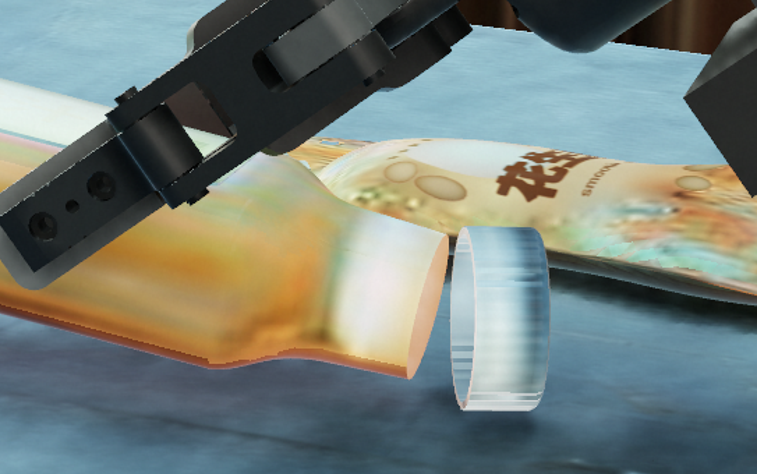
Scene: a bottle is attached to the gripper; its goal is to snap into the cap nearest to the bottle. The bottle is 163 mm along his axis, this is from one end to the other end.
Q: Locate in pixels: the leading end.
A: [428, 307]

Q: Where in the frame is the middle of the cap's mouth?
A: [462, 318]

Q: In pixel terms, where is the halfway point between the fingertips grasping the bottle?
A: [53, 214]

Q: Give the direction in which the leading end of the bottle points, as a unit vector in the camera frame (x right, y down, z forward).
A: [0.96, 0.25, -0.14]

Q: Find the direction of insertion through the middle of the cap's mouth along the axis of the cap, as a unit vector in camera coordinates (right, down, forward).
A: [0.99, 0.01, 0.13]

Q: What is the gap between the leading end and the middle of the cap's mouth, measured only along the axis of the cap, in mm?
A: 7 mm

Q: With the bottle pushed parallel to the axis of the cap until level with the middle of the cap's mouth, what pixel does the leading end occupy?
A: [461, 307]

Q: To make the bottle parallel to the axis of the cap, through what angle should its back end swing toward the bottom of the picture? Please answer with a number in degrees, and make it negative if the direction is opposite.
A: 14

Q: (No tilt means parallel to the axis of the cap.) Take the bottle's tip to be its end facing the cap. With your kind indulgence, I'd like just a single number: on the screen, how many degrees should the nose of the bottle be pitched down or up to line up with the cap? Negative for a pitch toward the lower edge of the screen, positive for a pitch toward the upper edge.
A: +14°

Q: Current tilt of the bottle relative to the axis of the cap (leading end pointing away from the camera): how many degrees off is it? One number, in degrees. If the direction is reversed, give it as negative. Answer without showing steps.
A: -15

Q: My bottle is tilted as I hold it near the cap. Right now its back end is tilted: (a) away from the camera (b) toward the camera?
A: a

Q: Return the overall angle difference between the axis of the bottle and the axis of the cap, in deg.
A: 21°
